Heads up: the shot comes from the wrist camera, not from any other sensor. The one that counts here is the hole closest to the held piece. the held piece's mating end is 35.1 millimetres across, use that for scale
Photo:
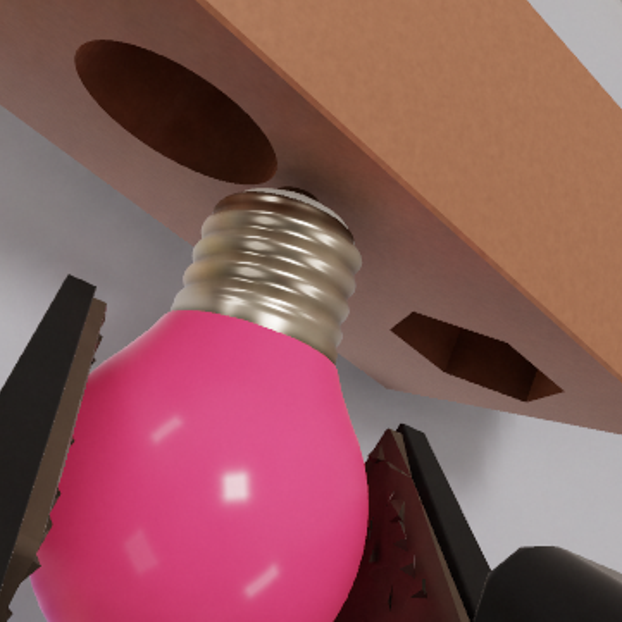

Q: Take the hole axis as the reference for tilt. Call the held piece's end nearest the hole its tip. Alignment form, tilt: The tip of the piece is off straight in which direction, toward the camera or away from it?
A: The tip is off straight by 4° away from the camera.

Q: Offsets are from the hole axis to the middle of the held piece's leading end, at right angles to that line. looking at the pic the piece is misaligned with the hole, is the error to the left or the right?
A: to the right

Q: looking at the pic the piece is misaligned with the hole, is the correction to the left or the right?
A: to the left

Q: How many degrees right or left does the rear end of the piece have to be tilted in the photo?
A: 9° left.
